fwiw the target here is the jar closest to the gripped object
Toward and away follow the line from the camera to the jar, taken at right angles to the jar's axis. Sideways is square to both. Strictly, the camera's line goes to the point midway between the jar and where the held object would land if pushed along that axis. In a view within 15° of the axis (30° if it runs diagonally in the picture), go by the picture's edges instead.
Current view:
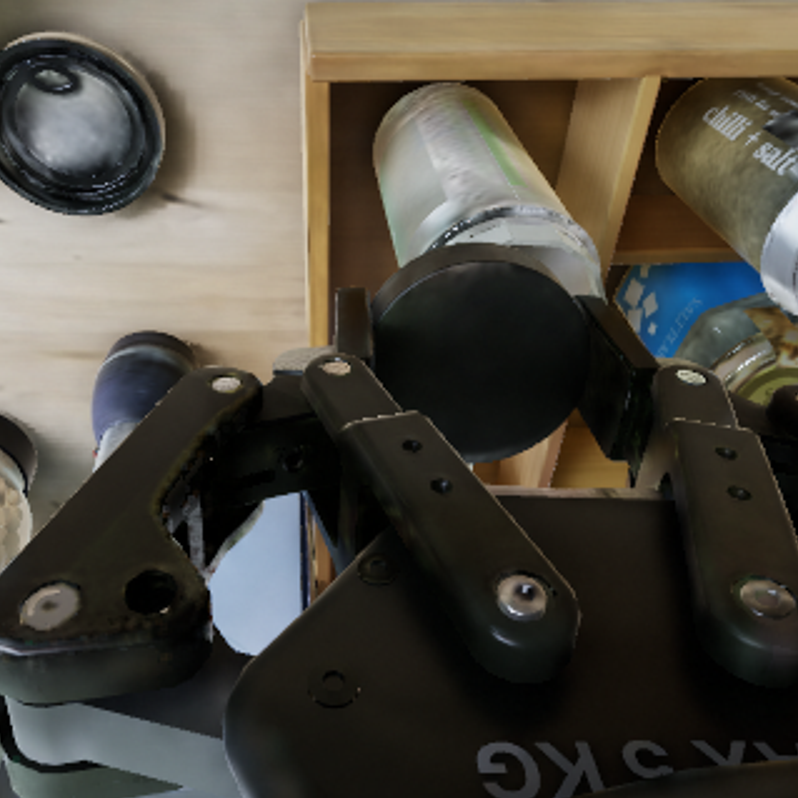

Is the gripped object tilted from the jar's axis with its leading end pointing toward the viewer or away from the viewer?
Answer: Away
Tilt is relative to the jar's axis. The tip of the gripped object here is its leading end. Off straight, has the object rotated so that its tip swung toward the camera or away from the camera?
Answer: Away from the camera
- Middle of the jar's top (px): [514, 319]
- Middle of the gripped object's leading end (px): [467, 345]
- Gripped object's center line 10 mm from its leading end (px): [476, 365]
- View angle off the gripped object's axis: 29°
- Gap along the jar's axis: 6.0 mm
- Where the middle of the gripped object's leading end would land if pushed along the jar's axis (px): [462, 329]
